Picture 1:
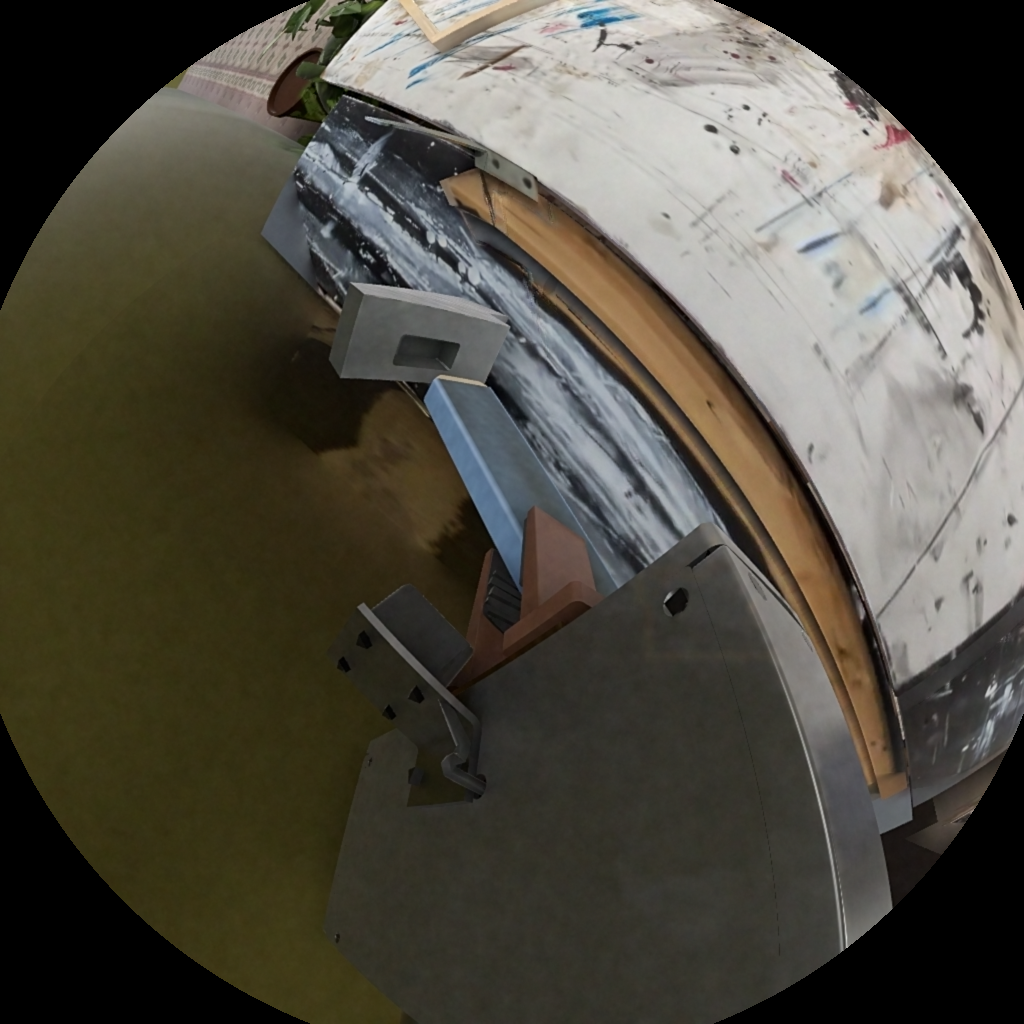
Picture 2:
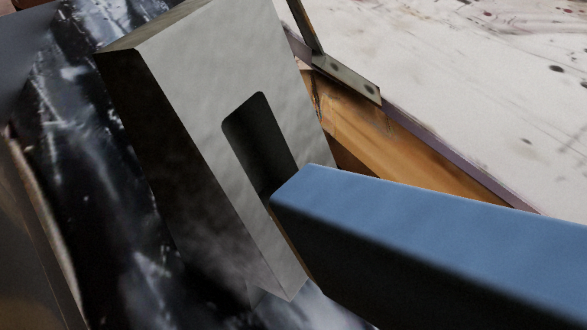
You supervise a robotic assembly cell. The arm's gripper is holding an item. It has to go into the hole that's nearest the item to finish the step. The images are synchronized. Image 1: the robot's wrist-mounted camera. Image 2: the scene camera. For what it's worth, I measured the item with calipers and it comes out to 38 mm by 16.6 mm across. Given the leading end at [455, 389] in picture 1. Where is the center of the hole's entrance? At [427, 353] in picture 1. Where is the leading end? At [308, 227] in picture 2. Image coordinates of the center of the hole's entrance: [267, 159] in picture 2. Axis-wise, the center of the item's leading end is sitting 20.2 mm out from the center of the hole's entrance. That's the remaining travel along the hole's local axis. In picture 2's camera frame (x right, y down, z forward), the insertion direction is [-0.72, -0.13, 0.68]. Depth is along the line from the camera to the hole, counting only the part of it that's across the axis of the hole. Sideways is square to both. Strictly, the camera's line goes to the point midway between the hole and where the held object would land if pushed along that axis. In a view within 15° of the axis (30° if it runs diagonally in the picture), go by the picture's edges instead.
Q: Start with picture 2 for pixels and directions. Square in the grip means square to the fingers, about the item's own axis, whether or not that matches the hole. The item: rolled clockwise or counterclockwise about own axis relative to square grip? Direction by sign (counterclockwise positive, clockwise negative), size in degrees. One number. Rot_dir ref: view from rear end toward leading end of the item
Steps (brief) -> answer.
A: Across its leading end, its midline runs from [289, 246] to [326, 210]
Square in the fingers, that would run from [287, 242] to [327, 213]
So it's rolled about 9° counterclockwise
So: +9
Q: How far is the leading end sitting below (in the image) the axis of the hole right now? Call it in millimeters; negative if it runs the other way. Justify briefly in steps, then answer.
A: Leading end at [308, 227], hole at [267, 159]
Gap along the axis ≈ 20.2 mm
Pushed straight in, it lands at [260, 212]
Its miss has a component of 53.6 px toward the bottom of the picture
Scale that way ≈ 3.17 px/mm
Offset = 53.6 / 3.17 = 16.9 mm
So: +16.9
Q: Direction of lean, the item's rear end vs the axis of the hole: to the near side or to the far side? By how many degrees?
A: Near side, 10°
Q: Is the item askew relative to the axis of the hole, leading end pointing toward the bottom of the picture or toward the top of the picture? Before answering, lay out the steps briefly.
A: Leading end at [308, 227]
50 mm back along its center line: [474, 300]
If it were straight, that would be at [496, 287]
The difference has a component of 14.1 px toward the bottom of the picture
At about 5.29 px/mm, that's 14.1 / 5.29 = 2.7 mm
Its rear end leans asin(2.7 / 50) = 3° that way, so its leading end points toward the top of the picture
So: Up
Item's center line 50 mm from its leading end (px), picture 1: [491, 451]
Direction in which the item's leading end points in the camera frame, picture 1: [-0.44, -0.79, 0.43]
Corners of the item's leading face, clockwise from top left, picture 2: [262, 203], [303, 167], [346, 247], [312, 283]
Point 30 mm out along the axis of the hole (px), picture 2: [345, 172]
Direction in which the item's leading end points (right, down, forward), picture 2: [-0.58, -0.14, 0.80]
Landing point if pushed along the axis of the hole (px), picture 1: [438, 373]
